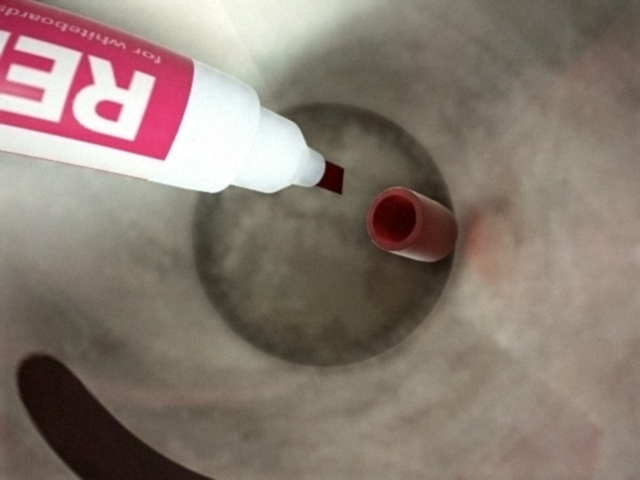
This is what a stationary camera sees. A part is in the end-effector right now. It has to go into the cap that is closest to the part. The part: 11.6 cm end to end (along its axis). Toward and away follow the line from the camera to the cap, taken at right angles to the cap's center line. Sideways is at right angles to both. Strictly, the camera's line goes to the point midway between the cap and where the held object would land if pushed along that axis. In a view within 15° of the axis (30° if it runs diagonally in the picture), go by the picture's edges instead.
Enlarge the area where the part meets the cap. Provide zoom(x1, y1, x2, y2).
zoom(180, 50, 470, 340)
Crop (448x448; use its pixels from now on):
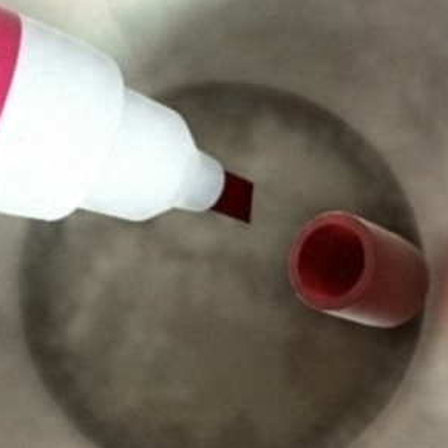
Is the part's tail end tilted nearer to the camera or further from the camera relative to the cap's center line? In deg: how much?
2° further
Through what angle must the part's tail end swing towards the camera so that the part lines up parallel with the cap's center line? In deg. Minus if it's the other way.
2
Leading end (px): (244, 206)
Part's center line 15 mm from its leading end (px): (149, 170)
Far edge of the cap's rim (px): (300, 248)
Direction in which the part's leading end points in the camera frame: [0.67, 0.12, 0.73]
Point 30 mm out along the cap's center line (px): (207, 217)
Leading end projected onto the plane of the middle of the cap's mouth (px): (340, 246)
